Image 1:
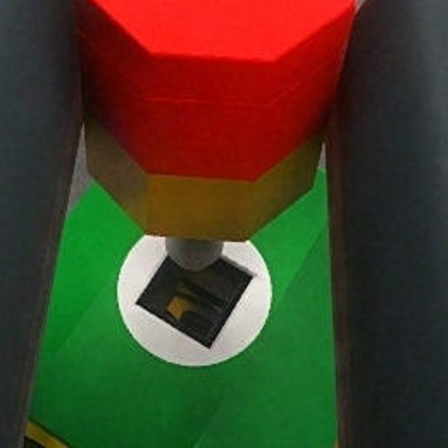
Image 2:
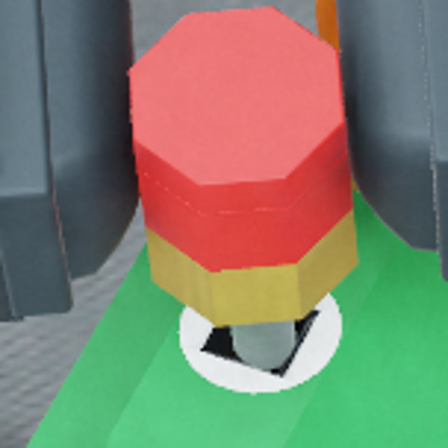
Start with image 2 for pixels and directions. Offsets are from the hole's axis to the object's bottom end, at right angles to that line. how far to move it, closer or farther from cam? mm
farther, 3.0 mm

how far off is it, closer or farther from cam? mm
closer, 3.0 mm

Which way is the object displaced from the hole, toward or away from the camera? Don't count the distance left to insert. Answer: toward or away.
toward

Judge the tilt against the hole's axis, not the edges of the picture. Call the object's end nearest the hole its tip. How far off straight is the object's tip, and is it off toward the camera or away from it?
5°, away from the camera
